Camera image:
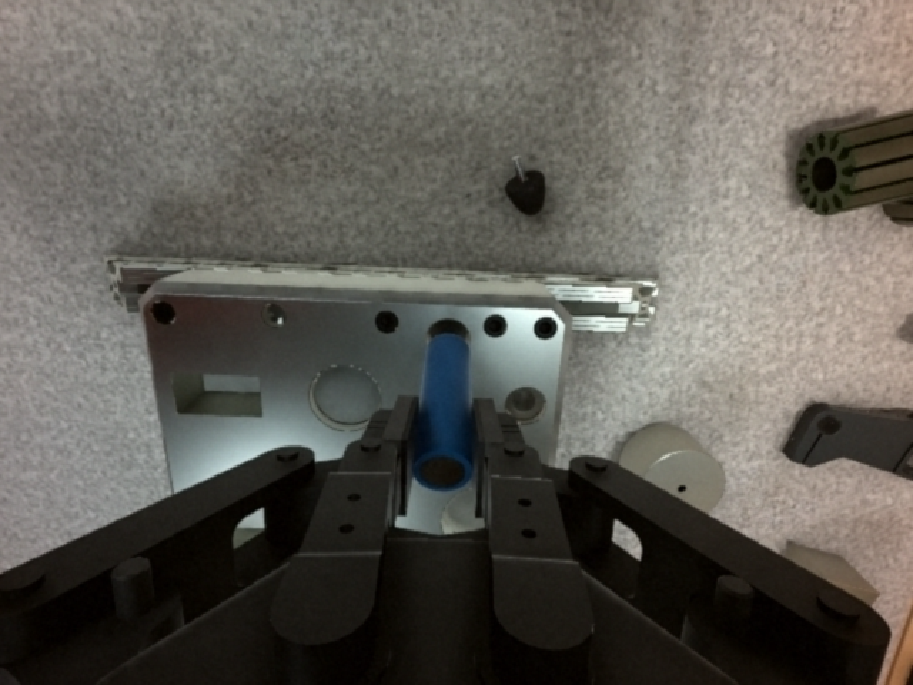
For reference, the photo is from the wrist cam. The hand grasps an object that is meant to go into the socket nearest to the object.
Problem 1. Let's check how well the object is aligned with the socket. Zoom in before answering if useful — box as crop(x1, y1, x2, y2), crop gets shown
crop(340, 250, 530, 440)
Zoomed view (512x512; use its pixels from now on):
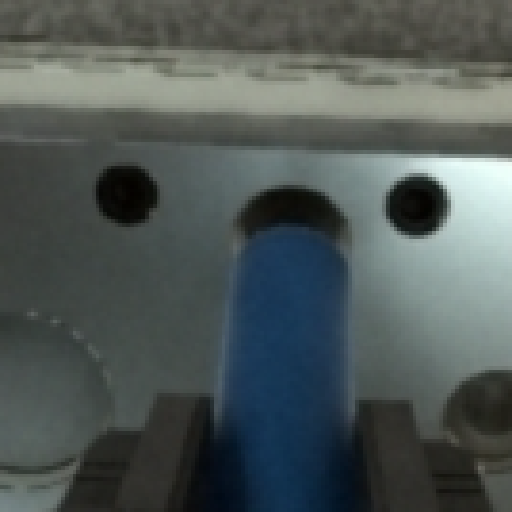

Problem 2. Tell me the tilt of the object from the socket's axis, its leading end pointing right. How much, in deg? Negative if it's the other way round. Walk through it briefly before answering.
Leading end at [290, 274]
30 mm back along its center line: [284, 402]
If it were straight, that would be at [289, 352]
The difference has a component of 3.4 px left
At about 7.63 px/mm, that's 3.4 / 7.63 = 0.4 mm
Its rear end leans asin(0.4 / 30) = 1° that way, so its leading end points right
Answer: 1

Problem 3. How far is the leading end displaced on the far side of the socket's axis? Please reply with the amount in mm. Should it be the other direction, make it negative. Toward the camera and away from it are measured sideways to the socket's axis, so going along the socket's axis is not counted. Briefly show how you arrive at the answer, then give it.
Leading end at [290, 274], socket at [290, 244]
Gap along the axis ≈ 8.5 mm
Pushed straight in, it lands at [291, 256]
Its miss has a component of 12.0 px to the far side
Scale that way ≈ 6.04 px/mm
Offset = 12.0 / 6.04 = 2.0 mm
Answer: 2.0

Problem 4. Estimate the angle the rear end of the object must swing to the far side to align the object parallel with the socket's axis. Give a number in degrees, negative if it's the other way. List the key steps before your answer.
Leading end at [290, 274]
30 mm back along its center line: [284, 402]
If it were straight, that would be at [289, 352]
The difference has a component of 53.7 px to the far side
At about 7.05 px/mm, that's 53.7 / 7.05 = 7.6 mm
Its rear end leans asin(7.6 / 30) = 15° that way, so its leading end points to the near side
Answer: -15
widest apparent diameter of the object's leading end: 119 px
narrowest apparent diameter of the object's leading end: 99 px
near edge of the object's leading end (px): [291, 223]
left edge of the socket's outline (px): [231, 243]
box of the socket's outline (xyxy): [232, 187, 348, 299]
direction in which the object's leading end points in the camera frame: [0.01, -0.55, 0.84]
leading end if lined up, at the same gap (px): [290, 261]
